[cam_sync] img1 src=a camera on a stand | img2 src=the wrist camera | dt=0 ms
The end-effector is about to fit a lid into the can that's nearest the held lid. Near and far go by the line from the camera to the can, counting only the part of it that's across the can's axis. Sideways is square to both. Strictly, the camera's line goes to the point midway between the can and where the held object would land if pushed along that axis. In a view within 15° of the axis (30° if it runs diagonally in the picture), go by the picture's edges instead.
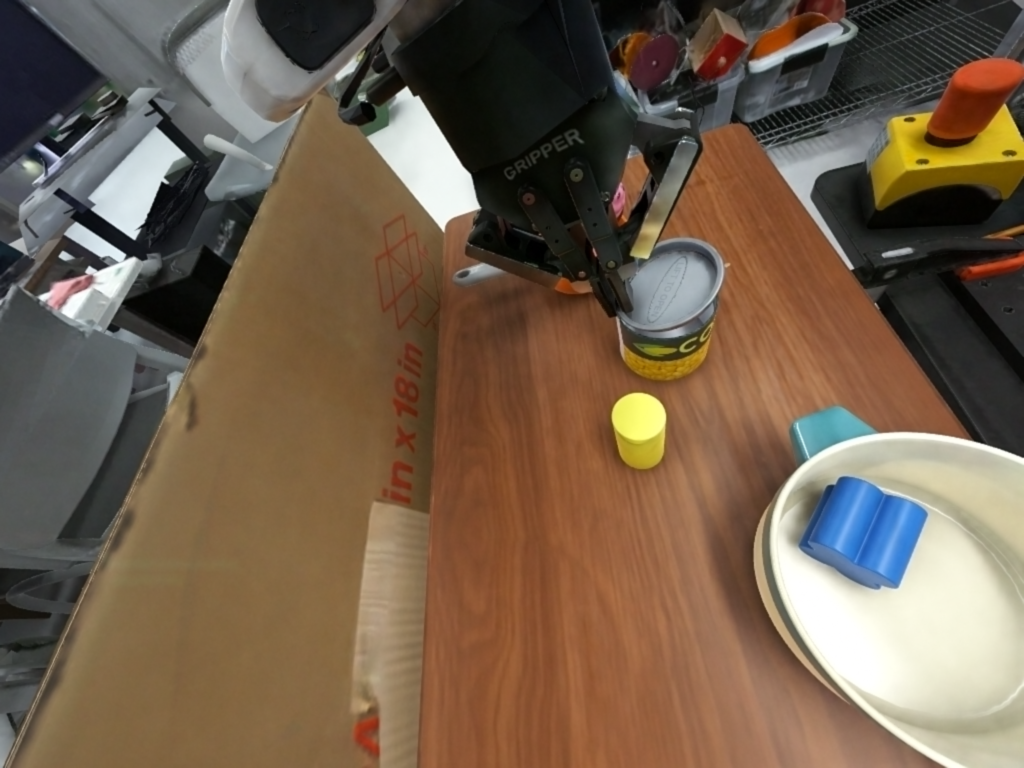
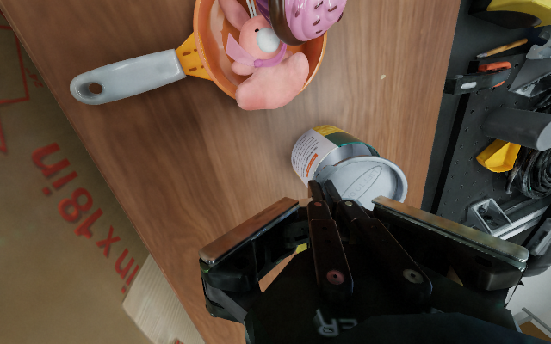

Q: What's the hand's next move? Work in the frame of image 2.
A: Tilt the lid's rear end 15° up in the image and 11° farther from the camera, pivoting on its leading end. Shift the lid 1 mm up in the image and 3 mm closer to the camera. Then guide it straight in.
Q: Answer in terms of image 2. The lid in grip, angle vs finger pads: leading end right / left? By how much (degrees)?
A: 4° right
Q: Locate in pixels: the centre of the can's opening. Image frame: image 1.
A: [664, 300]
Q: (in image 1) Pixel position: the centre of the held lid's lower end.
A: [668, 290]
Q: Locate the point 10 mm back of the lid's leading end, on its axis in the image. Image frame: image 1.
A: [663, 282]
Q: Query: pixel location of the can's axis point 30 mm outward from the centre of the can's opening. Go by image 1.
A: [665, 268]
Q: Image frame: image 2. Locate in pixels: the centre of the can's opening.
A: [347, 178]
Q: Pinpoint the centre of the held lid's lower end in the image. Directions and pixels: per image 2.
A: [357, 188]
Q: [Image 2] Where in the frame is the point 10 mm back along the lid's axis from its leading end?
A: [360, 196]
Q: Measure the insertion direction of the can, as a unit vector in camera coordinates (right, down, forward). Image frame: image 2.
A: [-0.23, -0.43, 0.87]
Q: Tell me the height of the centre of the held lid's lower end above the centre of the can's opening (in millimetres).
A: 12
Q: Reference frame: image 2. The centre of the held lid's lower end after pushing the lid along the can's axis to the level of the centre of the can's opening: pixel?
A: [349, 181]
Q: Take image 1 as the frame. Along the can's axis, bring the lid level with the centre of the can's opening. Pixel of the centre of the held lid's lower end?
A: [667, 302]
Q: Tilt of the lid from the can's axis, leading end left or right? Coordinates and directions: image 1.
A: Right
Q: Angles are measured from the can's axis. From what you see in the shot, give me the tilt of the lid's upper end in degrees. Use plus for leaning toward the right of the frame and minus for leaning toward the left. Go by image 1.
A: -17°
